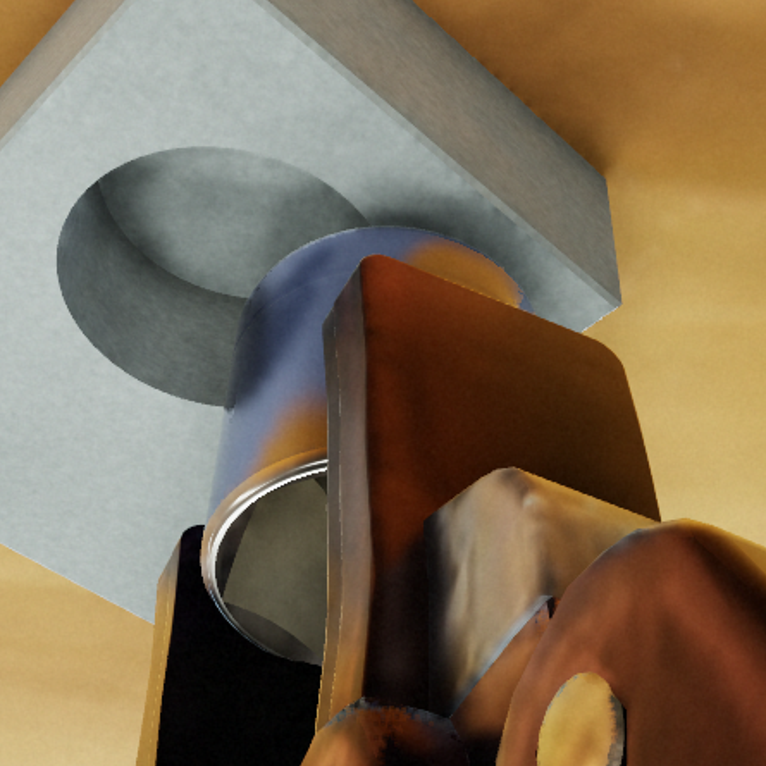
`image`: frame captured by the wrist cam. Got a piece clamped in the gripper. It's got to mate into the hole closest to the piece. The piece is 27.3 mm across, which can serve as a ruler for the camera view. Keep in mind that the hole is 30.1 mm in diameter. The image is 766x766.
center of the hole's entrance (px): [226, 289]
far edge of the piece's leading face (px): [369, 441]
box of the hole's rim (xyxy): [56, 146, 394, 408]
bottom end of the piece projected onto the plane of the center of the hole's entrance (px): [390, 322]
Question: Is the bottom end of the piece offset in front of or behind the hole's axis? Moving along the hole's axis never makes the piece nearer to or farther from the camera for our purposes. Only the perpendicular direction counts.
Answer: behind
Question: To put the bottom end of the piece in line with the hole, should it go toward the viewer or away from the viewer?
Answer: toward
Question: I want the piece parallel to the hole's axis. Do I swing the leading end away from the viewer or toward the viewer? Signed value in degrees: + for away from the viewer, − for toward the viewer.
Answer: -1
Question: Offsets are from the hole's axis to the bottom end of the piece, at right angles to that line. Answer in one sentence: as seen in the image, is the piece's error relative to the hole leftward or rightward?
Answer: Its error is rightward.
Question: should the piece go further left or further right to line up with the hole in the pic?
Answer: further left
